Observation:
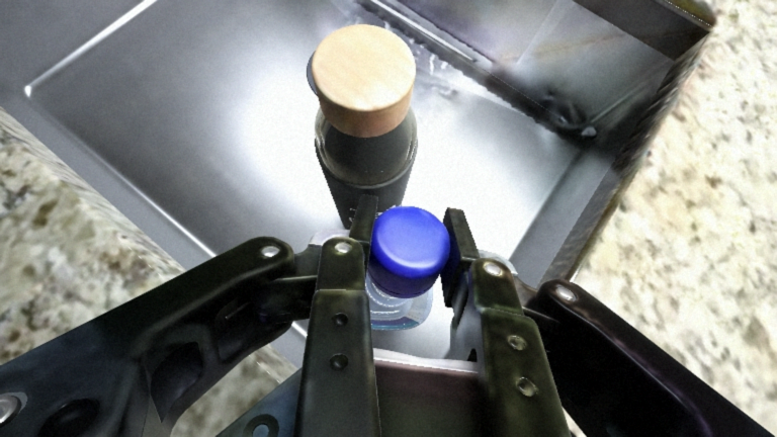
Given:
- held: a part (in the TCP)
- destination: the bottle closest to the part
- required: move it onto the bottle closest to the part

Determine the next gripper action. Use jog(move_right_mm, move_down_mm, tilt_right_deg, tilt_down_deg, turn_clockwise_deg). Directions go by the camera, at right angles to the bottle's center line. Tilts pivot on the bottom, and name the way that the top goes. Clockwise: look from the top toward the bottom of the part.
jog(-1.5, 2.4, -4, 18, 0)
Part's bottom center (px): [402, 262]
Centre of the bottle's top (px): [393, 276]
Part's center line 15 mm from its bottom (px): [408, 245]
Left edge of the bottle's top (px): [369, 275]
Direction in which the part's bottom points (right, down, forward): [-0.11, 0.55, 0.83]
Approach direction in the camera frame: [-0.05, 0.27, 0.96]
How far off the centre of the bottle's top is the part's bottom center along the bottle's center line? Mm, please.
Unclear when looking along the axis: about 34 to 52 mm. A look from the side would help.
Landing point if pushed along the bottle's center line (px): [395, 271]
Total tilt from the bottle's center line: 18°
